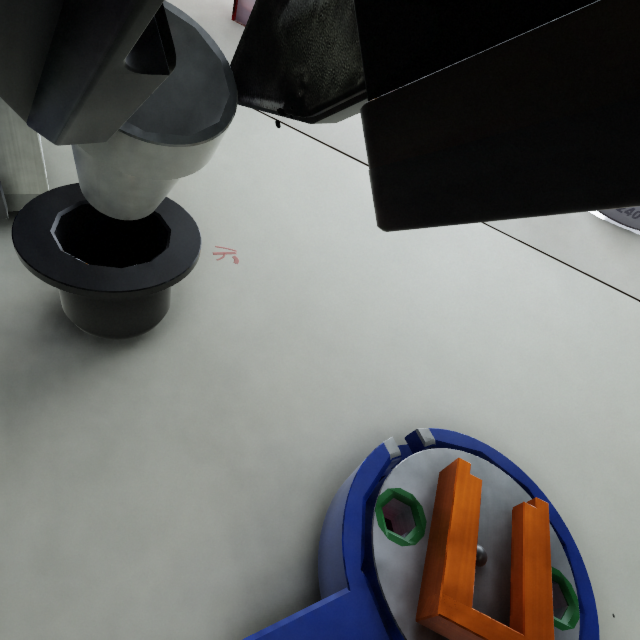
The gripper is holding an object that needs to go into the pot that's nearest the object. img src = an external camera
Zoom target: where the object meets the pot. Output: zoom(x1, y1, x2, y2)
zoom(0, 40, 310, 350)
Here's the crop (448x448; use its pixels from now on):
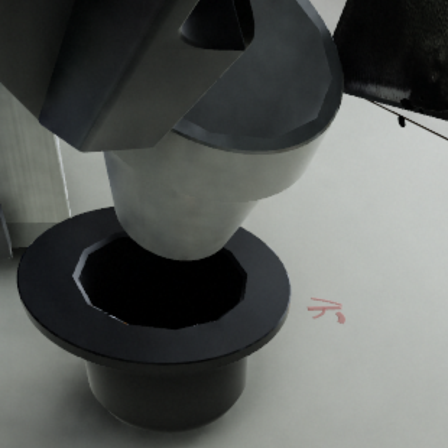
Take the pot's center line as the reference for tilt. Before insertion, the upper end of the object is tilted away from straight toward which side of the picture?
Right
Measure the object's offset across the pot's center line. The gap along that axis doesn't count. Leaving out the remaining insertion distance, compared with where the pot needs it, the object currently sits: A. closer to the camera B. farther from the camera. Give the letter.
A
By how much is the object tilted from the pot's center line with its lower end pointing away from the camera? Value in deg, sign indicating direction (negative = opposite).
26
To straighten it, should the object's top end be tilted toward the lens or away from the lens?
Away from the lens, 26 degrees.
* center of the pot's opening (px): (165,275)
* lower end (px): (175,211)
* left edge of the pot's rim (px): (77,271)
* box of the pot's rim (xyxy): [78, 230, 244, 326]
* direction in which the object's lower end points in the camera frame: [-0.51, 0.25, 0.82]
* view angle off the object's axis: 31 deg
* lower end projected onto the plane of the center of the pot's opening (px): (179,280)
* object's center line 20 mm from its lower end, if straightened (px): (171,104)
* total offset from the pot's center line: 3 mm
